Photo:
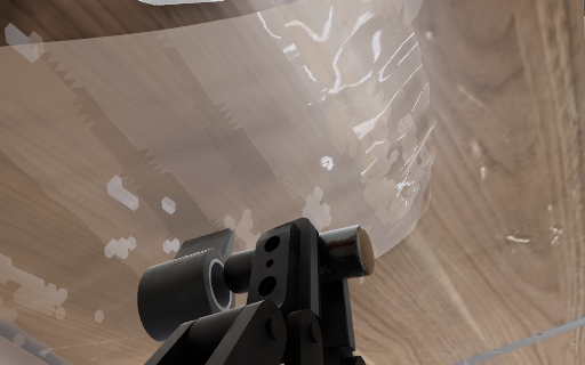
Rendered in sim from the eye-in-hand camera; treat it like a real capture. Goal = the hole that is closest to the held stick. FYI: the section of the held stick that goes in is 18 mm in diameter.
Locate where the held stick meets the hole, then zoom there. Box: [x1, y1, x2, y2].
[140, 145, 360, 365]
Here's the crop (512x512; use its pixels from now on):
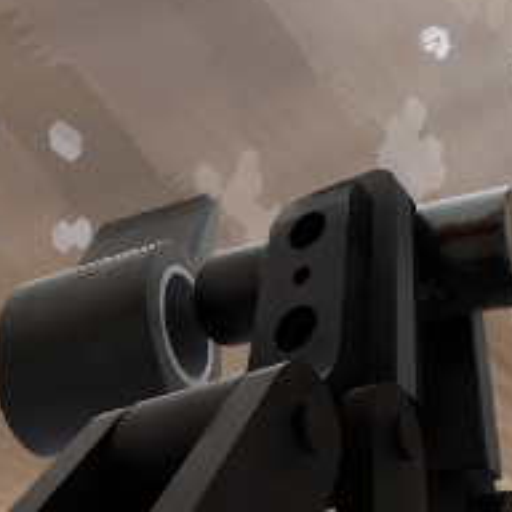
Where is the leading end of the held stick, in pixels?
[223, 298]
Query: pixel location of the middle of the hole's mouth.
[187, 324]
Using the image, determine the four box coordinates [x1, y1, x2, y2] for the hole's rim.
[163, 273, 208, 378]
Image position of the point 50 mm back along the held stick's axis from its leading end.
[458, 255]
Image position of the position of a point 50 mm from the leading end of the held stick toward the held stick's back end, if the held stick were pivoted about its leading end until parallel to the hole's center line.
[472, 225]
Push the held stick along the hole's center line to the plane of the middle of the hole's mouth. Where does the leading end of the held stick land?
[183, 310]
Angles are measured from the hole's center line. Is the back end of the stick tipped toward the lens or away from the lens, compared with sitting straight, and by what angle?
Toward the lens, 22°
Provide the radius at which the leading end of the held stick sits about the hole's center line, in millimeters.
2.8 mm
